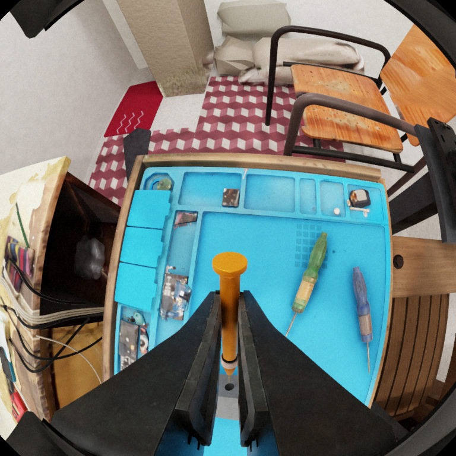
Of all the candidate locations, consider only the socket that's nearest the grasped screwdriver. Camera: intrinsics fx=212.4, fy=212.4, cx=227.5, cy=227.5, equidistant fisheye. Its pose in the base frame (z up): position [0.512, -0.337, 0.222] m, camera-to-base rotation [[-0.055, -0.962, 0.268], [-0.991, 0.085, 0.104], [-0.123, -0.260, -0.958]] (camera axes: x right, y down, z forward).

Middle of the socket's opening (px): (229, 386)
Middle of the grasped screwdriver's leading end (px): (229, 382)
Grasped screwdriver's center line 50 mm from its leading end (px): (229, 349)
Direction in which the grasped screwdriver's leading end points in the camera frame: [0.00, 0.90, 0.43]
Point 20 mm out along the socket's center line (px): (223, 371)
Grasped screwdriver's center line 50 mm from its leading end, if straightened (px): (211, 335)
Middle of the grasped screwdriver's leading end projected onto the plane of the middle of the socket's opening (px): (231, 387)
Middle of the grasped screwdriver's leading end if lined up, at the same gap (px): (227, 382)
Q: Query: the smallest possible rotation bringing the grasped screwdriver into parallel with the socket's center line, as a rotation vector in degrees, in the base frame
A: [-8, 13, 11]
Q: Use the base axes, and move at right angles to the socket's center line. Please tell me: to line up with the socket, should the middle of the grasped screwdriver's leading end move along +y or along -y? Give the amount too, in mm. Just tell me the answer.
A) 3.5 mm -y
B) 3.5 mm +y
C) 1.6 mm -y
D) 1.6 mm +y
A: D
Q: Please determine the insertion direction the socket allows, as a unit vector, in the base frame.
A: [-0.88, -0.12, -0.47]
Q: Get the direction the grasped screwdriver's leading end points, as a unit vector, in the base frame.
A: [-0.75, 0.12, -0.65]
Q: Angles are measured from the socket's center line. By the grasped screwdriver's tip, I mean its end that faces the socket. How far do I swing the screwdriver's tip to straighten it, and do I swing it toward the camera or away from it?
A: 17.0°, toward the camera
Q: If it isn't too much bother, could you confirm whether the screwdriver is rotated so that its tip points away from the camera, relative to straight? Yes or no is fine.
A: Yes
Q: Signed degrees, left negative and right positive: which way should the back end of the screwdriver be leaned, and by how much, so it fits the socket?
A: -7.6°
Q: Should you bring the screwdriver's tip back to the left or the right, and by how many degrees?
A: The right, 7.6°
